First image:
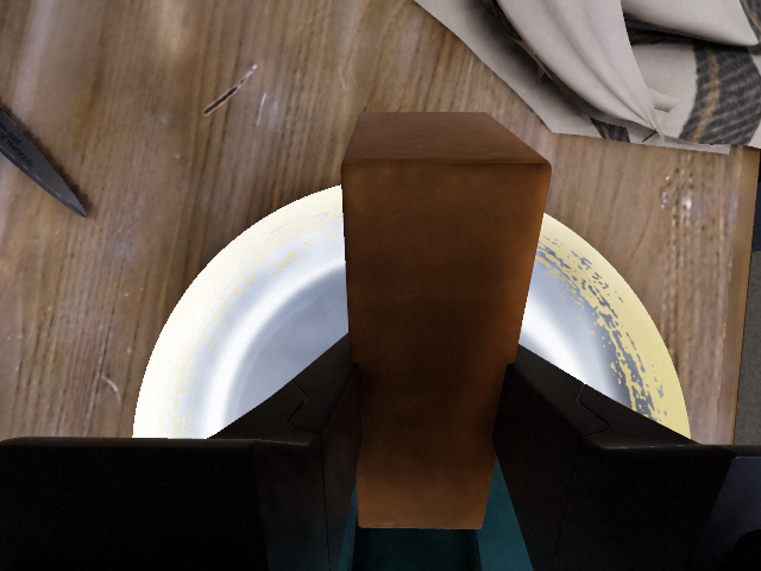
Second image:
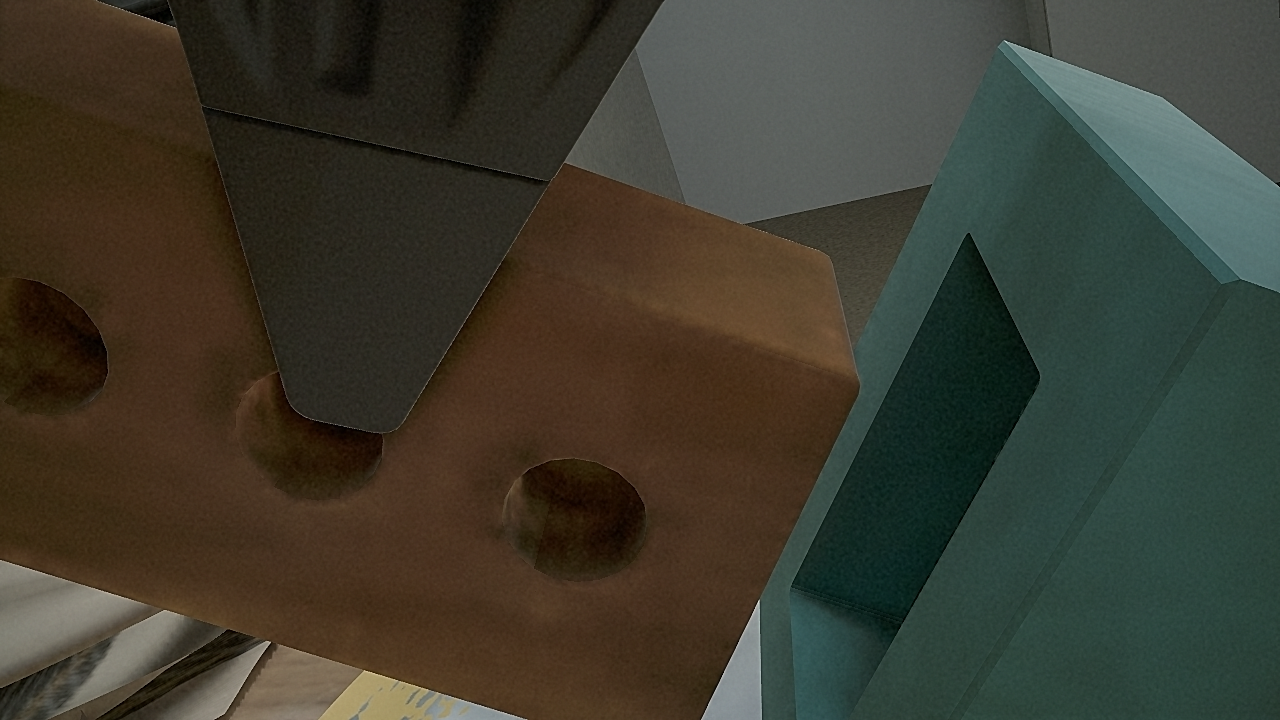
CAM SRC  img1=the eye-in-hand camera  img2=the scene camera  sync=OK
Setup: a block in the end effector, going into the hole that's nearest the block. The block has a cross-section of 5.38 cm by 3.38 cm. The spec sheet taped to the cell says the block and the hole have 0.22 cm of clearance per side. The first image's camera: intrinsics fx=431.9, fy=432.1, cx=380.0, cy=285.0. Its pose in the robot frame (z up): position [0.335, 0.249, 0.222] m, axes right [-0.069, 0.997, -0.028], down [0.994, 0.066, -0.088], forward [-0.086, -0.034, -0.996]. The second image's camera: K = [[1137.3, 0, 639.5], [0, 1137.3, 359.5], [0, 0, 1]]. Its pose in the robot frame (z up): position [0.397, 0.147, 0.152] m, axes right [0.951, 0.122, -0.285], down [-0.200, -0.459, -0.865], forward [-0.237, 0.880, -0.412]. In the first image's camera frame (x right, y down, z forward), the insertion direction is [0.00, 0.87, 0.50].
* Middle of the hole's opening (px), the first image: (412, 490)
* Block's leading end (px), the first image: (414, 449)
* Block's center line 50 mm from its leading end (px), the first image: (421, 323)
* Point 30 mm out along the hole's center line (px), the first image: (416, 426)
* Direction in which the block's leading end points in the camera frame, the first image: [0.00, 0.86, 0.50]
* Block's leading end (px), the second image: (760, 505)
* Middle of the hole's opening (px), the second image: (887, 507)
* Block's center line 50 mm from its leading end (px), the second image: (351, 372)
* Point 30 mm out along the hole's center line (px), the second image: (643, 428)
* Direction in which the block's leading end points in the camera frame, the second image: [0.95, 0.32, 0.08]
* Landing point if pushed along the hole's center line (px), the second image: (868, 540)
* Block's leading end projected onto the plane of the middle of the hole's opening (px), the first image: (413, 476)

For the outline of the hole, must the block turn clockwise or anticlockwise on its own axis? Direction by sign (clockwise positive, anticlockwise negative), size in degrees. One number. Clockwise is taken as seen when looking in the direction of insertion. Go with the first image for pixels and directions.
1.3

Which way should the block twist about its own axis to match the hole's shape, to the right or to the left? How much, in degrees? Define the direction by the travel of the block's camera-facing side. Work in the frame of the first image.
Left, 1.3 degrees

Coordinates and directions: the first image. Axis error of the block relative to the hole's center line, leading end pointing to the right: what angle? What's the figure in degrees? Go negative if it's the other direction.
0.3

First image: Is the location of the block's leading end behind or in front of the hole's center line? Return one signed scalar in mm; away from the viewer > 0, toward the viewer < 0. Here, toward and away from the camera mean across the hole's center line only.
5

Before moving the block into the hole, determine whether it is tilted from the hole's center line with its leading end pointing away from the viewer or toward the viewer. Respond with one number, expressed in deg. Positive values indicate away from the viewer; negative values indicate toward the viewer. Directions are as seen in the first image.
0.4

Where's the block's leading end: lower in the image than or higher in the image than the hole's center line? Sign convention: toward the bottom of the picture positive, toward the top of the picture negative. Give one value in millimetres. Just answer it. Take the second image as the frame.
4

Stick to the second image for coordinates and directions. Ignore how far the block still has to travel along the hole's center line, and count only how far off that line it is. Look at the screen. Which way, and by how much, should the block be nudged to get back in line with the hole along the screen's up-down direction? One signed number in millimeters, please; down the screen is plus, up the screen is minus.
-4 mm
